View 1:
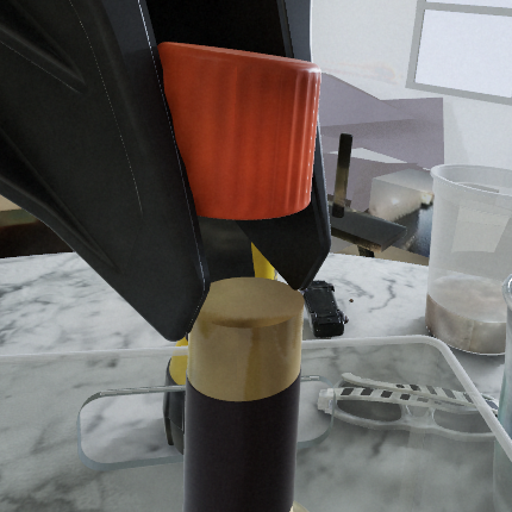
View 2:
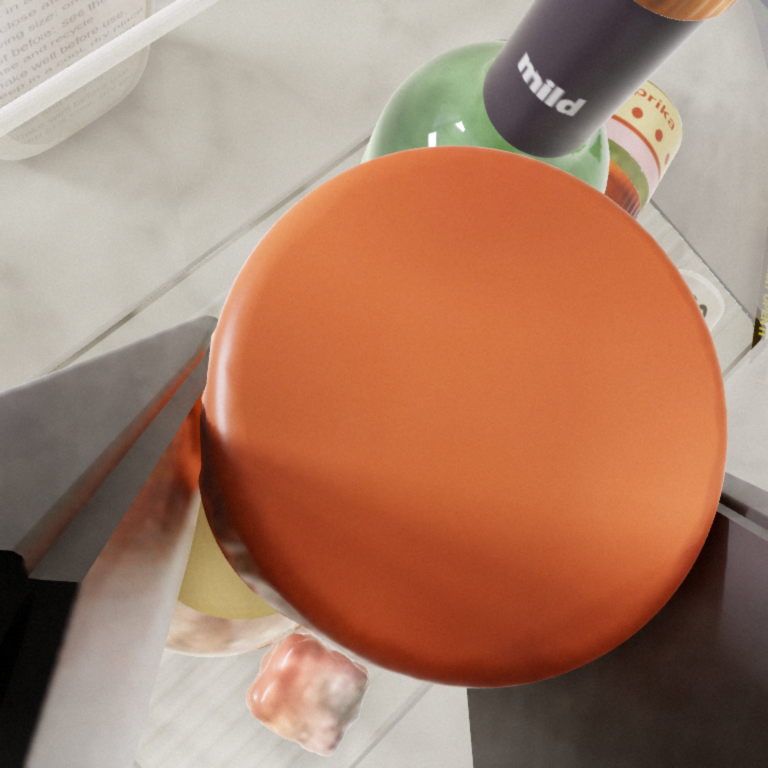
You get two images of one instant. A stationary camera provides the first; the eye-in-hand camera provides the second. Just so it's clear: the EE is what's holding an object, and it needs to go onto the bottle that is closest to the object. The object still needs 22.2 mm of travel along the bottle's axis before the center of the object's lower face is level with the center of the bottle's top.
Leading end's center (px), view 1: [235, 194]
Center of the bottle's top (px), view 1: [248, 299]
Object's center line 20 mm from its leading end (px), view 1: [242, 66]
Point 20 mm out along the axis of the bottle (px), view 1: [254, 196]
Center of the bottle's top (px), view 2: [246, 503]
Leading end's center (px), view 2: [377, 456]
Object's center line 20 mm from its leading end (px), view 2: [480, 401]
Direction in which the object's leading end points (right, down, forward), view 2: [-0.23, 0.20, 0.95]
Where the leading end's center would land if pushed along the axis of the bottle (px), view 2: [327, 478]
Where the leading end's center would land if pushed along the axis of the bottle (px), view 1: [229, 319]

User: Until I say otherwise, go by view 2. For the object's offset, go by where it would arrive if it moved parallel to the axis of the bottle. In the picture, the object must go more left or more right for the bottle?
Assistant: More left

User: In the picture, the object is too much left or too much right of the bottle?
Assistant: Too much right

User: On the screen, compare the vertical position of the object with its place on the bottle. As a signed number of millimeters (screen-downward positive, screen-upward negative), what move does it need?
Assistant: +2.4 mm

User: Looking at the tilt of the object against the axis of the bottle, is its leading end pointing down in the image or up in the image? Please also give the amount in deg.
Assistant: Down, 1°

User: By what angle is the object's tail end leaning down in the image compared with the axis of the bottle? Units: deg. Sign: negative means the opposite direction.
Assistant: -1
